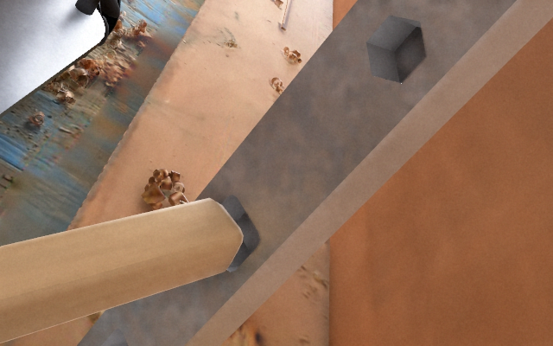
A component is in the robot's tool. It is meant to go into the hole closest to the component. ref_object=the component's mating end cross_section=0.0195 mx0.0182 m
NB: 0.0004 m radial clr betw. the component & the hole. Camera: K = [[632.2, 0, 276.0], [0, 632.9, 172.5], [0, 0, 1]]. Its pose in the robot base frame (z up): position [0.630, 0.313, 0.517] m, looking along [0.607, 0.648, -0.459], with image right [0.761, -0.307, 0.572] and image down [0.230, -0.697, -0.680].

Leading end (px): (223, 233)
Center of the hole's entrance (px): (231, 233)
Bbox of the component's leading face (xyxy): [200, 195, 248, 270]
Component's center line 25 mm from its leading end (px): (157, 251)
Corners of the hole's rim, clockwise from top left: (232, 190), (263, 240), (229, 276), (201, 227)
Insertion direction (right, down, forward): [0.64, 0.02, 0.77]
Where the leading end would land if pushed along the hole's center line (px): (231, 232)
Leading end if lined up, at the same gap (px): (223, 234)
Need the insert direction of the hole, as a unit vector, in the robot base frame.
[0.96, 0.29, 0.00]
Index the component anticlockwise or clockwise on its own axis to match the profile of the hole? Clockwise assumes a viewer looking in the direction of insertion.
Clockwise
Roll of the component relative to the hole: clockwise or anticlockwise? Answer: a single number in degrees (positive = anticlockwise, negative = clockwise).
6
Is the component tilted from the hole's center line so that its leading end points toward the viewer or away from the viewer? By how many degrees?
8 deg toward
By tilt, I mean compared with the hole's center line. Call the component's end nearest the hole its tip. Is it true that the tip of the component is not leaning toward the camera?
No
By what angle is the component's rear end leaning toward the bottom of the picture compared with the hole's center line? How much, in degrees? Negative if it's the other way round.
9
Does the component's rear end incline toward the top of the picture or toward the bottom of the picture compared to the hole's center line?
Down
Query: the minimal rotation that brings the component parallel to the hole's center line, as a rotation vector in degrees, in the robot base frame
[-3, 11, -2]
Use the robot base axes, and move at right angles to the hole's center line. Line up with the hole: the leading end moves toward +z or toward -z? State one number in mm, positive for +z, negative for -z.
-0.2
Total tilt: 12 deg
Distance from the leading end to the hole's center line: 0.3 mm
